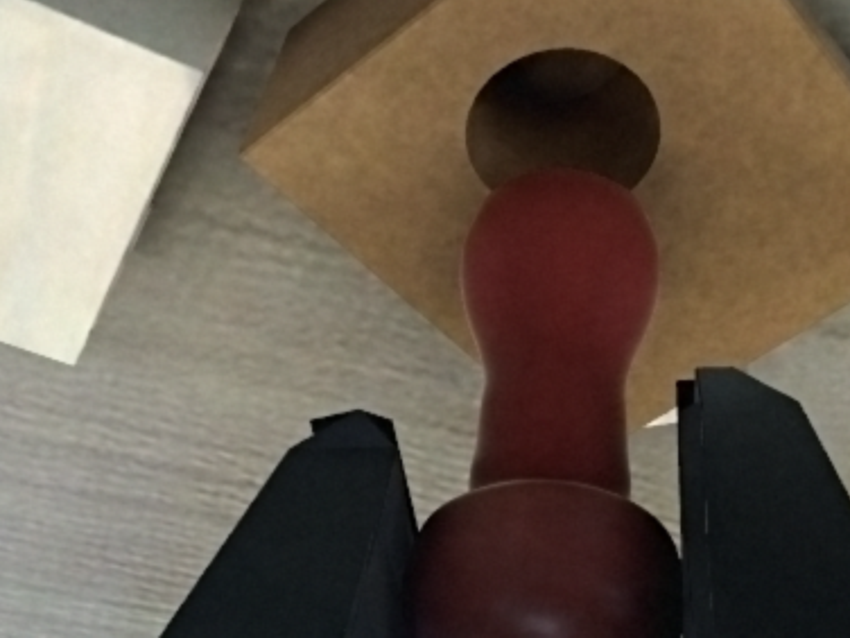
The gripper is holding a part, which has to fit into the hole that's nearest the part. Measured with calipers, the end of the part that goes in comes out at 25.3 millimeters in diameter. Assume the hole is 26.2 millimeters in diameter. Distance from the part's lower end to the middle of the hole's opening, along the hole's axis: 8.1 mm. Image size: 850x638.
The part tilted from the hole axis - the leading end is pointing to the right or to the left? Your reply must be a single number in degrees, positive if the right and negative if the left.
6.0

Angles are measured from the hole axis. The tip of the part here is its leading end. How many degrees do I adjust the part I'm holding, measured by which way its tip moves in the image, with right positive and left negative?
-6.0°

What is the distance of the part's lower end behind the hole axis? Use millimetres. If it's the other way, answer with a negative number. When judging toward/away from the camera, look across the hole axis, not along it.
9.1

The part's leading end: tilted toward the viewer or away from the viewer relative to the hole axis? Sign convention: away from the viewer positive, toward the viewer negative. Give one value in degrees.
-12.3

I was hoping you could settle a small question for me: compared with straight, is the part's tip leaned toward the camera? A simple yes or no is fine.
Yes

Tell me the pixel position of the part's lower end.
(562, 227)

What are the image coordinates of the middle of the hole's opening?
(563, 135)

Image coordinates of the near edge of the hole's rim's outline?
(555, 48)

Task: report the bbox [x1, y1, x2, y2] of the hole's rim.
[465, 48, 660, 216]

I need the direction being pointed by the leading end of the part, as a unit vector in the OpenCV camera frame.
[0.04, -0.67, 0.75]

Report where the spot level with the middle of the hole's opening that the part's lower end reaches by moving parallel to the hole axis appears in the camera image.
(559, 192)

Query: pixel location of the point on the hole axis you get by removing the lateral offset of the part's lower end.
(566, 168)

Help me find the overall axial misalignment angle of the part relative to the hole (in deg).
13.7
